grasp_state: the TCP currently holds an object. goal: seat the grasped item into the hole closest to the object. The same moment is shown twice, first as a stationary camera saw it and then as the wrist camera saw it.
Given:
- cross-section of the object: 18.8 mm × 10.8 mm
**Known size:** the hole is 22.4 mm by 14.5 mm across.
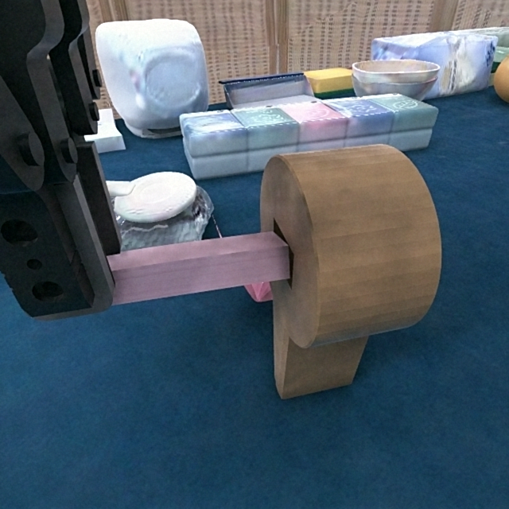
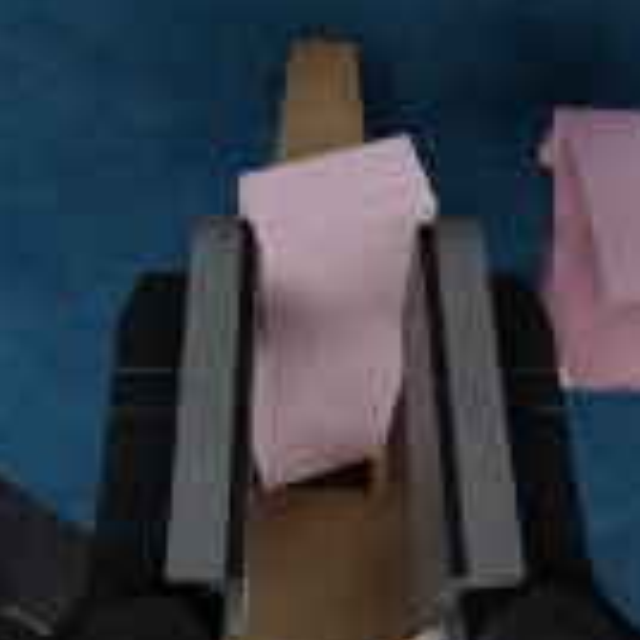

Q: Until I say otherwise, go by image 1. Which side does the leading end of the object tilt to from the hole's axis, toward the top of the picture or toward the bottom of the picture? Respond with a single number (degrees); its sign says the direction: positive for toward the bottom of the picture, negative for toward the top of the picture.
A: 1
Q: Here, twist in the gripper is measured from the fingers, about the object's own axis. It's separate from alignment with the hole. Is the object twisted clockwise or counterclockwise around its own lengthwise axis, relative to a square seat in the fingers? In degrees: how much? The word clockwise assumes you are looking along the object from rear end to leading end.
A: counterclockwise, 17°
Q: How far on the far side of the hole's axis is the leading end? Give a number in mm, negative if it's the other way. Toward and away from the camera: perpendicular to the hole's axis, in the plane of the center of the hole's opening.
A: 0.2
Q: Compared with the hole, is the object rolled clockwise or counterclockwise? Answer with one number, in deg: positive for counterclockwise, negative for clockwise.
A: 19
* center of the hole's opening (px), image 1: (282, 252)
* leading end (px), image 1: (280, 253)
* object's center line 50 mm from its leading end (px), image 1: (125, 274)
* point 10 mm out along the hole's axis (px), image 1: (253, 256)
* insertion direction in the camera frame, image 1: [0.97, -0.15, 0.17]
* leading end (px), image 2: (314, 438)
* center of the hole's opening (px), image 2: (313, 441)
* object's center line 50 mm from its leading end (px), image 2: (329, 300)
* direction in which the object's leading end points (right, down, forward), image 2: [-0.07, 0.59, 0.80]
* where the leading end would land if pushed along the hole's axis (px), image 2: (313, 439)
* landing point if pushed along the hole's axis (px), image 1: (282, 253)
